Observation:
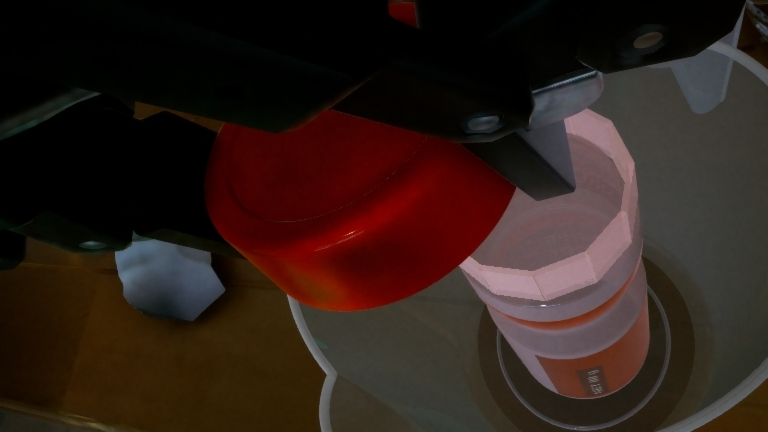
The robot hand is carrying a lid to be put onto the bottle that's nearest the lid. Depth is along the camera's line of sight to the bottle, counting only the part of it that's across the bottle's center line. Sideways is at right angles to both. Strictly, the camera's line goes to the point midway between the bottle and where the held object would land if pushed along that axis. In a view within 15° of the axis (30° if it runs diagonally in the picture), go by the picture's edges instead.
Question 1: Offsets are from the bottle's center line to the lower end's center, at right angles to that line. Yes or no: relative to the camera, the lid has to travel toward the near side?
No

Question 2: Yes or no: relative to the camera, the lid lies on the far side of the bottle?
No

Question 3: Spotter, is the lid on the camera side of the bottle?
Yes

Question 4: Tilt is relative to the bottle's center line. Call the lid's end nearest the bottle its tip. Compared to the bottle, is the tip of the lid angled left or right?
Right.

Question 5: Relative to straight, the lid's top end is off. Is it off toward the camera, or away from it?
away

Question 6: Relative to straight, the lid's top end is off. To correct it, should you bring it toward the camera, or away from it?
toward

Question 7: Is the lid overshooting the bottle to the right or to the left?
left

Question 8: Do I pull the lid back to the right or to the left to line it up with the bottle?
right

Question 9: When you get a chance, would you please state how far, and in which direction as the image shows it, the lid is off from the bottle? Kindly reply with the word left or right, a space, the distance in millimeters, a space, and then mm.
left 26 mm
